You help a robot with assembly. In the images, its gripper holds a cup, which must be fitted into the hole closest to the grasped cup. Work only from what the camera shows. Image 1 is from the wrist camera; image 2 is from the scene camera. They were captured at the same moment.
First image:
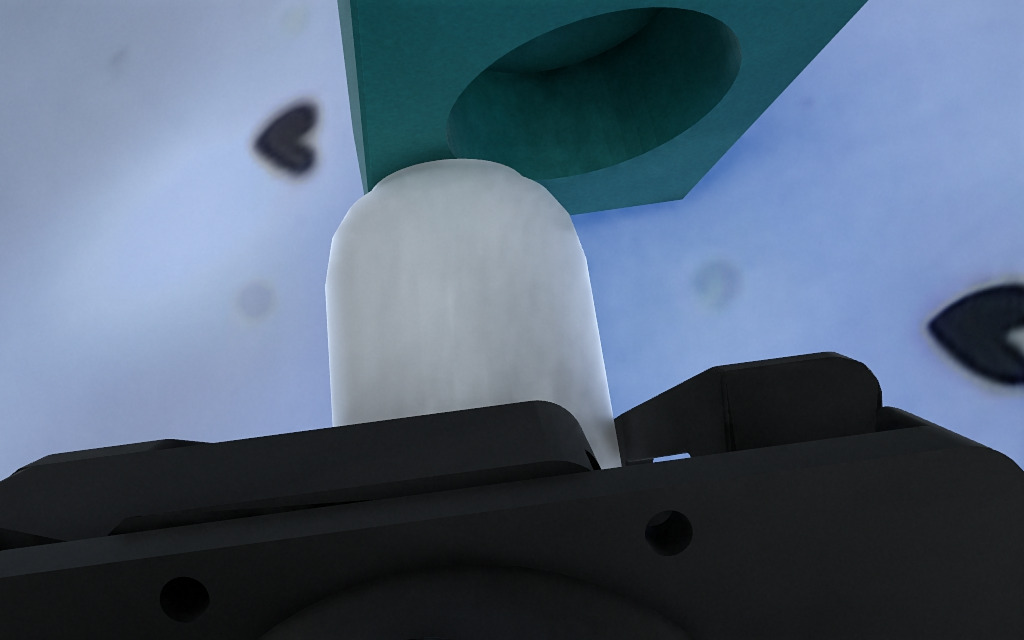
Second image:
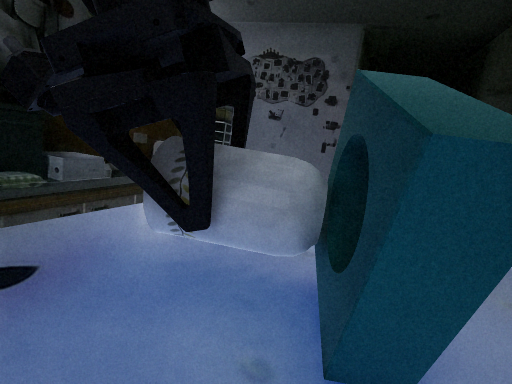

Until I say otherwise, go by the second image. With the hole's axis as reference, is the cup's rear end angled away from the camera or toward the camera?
away
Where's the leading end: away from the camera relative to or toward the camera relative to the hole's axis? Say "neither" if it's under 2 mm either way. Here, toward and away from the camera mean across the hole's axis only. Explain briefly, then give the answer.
The second image: leading end at x=321, y=213, hole at x=343, y=202
The first image: leading end at x=448, y=195, hole at x=591, y=110
Let g be the gap along the axis, d the offset away from the second image's camera, and s the offset downward in the second image
s ≈ 7.2 mm
In the second image it looks 12.0 mm out along the axis: 0.97 g + 0.24 d - 0.01 s = 12.0
In the first image it looks -38.5 mm across the axis (right is positive): -0.99 d + 0.17 s = -38.5
Solving: g = 2.5 mm, d = 40.1 mm
So: away
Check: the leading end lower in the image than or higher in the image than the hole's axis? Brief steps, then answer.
Leading end at x=321, y=213, hole at x=343, y=202
Gap along the axis ≈ 2.6 mm
Pushed straight in, it lands at x=325, y=213
Its miss has a component of 13.5 px down in the image
Scale that way ≈ 1.87 px/mm
Offset = 13.5 / 1.87 = 7.2 mm
So: lower
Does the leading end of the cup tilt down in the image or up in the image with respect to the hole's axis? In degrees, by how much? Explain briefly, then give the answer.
Leading end at x=321, y=213
50 mm back along its center line: x=241, y=198
If it were straight, that would be at x=239, y=201
The difference has a component of 3.1 px up in the image
At about 1.6 px/mm, that's 3.1 / 1.6 = 1.9 mm
Its rear end leans asin(1.9 / 50) = 2° that way, so its leading end points down in the image
So: down, 2°
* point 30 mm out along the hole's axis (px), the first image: x=626, y=239
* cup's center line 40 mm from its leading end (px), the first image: x=466, y=355
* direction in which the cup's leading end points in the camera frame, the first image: [-0.13, -0.97, 0.23]
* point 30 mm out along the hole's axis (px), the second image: x=279, y=193
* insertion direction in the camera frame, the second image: [0.99, 0.14, -0.06]
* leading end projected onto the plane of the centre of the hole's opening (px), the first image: x=446, y=185
